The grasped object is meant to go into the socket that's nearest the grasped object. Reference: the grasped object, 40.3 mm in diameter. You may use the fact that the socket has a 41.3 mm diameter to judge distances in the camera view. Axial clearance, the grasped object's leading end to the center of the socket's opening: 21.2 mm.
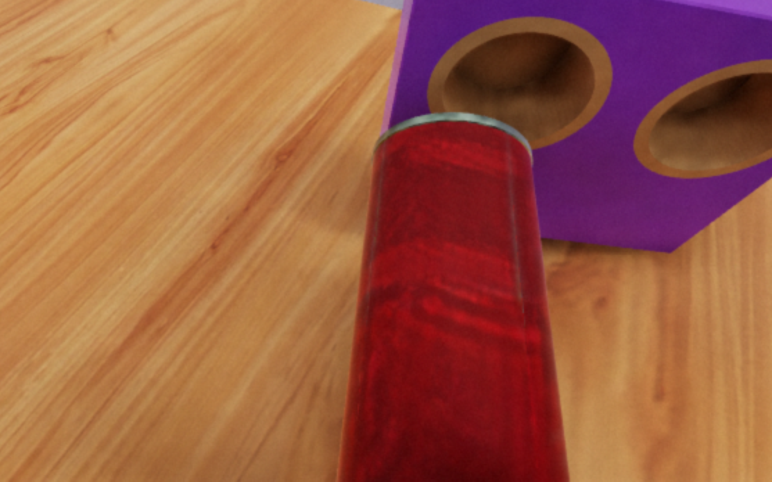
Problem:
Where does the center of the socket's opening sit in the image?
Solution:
(516, 95)

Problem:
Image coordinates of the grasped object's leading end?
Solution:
(450, 160)

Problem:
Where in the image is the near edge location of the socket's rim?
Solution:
(515, 33)

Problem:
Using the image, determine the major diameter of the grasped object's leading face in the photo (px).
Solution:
160 px

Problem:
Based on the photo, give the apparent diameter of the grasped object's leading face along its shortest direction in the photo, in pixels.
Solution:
86 px

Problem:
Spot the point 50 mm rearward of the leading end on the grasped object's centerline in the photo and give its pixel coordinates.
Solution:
(450, 378)

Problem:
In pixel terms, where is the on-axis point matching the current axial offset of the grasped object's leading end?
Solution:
(526, 153)

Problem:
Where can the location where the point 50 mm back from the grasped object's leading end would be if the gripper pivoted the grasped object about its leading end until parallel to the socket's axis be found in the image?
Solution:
(456, 373)

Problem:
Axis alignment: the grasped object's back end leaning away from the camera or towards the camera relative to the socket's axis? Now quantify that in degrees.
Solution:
away, 6°

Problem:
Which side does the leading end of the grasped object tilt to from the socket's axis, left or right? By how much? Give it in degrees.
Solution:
right, 2°

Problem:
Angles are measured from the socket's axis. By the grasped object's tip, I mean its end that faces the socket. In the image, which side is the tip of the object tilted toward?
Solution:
Right

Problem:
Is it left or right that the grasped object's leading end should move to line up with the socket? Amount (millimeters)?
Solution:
right, 19 mm

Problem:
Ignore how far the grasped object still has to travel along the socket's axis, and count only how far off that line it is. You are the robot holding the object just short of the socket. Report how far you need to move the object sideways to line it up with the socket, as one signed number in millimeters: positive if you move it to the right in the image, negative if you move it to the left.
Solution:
+19 mm

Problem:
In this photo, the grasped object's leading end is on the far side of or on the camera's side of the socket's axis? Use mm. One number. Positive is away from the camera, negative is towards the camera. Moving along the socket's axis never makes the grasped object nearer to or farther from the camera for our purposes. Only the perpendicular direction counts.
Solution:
0
